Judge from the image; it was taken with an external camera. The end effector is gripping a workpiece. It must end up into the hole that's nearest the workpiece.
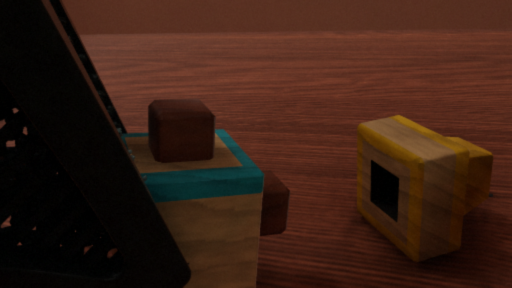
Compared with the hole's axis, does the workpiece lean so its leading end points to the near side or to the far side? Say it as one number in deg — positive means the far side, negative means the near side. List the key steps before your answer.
If it were straight, the workpiece would be seen about 72° from end-on
It's seen about 68° from end-on
Its tail end leans 72 - 68 = 4° to the near side, so its leading end points to the far side
Answer: 4

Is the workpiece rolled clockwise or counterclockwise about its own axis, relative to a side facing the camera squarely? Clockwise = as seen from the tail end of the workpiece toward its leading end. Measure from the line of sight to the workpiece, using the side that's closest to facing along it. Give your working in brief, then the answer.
Across its leading end, its midline runs from (278, 223) to (282, 177)
Square to the camera, that would run from (283, 226) to (278, 175)
So it's rolled about 28° clockwise
Answer: clockwise

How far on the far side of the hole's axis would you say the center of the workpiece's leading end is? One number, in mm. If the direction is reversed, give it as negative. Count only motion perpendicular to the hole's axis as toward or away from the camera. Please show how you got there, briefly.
Leading end at (280, 200), hole at (383, 190)
Gap along the axis ≈ 31.9 mm
Pushed straight in, it lands at (384, 175)
Its miss has a component of 5.2 px to the near side
Scale that way ≈ 1.79 px/mm
Offset = 5.2 / 1.79 = 2.9 mm
Answer: -2.9

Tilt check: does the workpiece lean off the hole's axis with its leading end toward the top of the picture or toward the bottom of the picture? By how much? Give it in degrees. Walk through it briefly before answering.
Leading end at (280, 200)
30 mm back along its center line: (167, 212)
If it were straight, that would be at (168, 228)
The difference has a component of 16.1 px toward the top of the picture
At about 4.09 px/mm, that's 16.1 / 4.09 = 3.9 mm
Its tail end leans asin(3.9 / 30) = 7° that way, so its leading end points toward the bottom of the picture
Answer: 7° down

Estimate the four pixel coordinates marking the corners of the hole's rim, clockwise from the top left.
(370, 159), (399, 178), (397, 223), (370, 201)

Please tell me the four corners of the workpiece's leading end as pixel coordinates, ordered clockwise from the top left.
(273, 167), (293, 188), (288, 236), (269, 212)

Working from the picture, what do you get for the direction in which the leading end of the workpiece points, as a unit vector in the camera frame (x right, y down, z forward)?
[0.94, -0.05, 0.33]

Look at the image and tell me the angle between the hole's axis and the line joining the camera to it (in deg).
60

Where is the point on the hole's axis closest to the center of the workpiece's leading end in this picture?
(281, 216)
